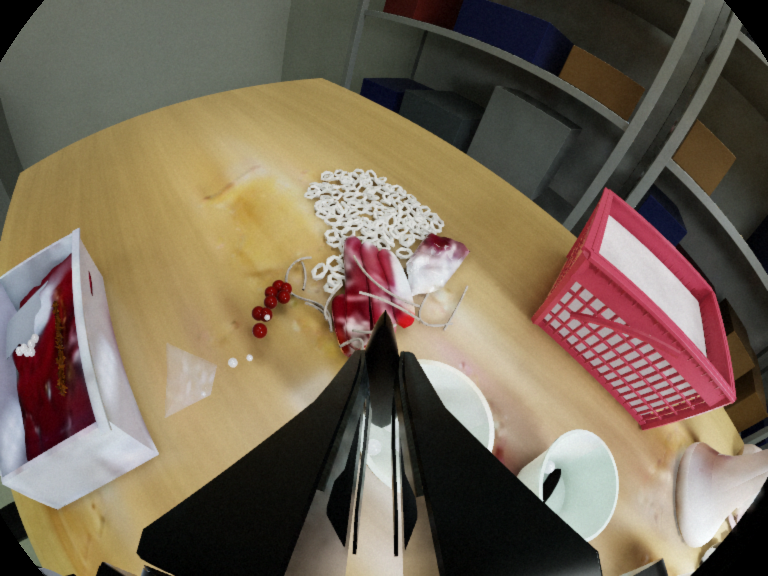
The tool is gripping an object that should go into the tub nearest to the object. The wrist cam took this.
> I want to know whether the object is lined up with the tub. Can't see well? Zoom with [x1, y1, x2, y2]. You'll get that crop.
[230, 196, 610, 576]
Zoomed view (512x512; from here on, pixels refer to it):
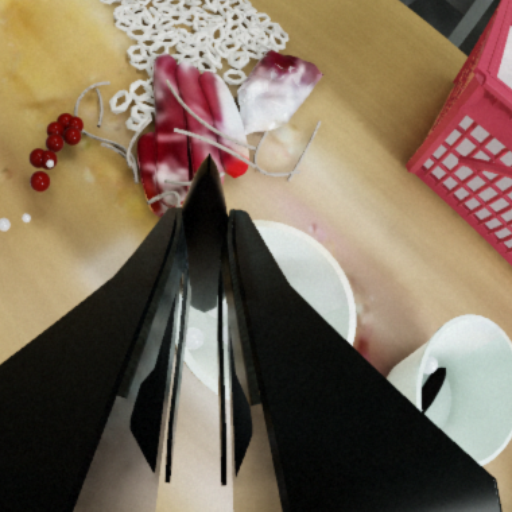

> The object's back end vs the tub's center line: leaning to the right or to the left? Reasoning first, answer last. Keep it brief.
Leading end at (204, 305)
50 mm back along its center line: (203, 230)
If it were straight, that would be at (250, 258)
The difference has a component of 44.3 px to the left
At about 4.0 px/mm, that's 44.3 / 4.0 = 11.1 mm
Its back end leans asin(11.1 / 50) = 13° that way, so its leading end points to the right
So: Left

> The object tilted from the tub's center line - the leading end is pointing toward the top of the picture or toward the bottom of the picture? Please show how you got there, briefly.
Leading end at (204, 305)
50 mm back along its center line: (203, 230)
If it were straight, that would be at (250, 258)
The difference has a component of 27.2 px toward the top of the picture
At about 3.79 px/mm, that's 27.2 / 3.79 = 7.2 mm
Its back end leans asin(7.2 / 50) = 8° that way, so its leading end points toward the bottom of the picture
So: Down

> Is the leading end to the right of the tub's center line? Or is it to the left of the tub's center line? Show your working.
Leading end at (204, 305), tub at (269, 309)
Gap along the axis ≈ 2.8 mm
Pushed straight in, it lands at (202, 306)
Its miss has a component of 67.8 px to the left
Scale that way ≈ 2.68 px/mm
Offset = 67.8 / 2.68 = 25.3 mm
So: Left
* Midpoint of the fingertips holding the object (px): (203, 231)
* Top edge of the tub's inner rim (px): (264, 226)
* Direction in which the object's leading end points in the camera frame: [-0.01, 0.73, 0.69]
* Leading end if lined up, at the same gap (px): (272, 307)
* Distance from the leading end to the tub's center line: 25.3 mm
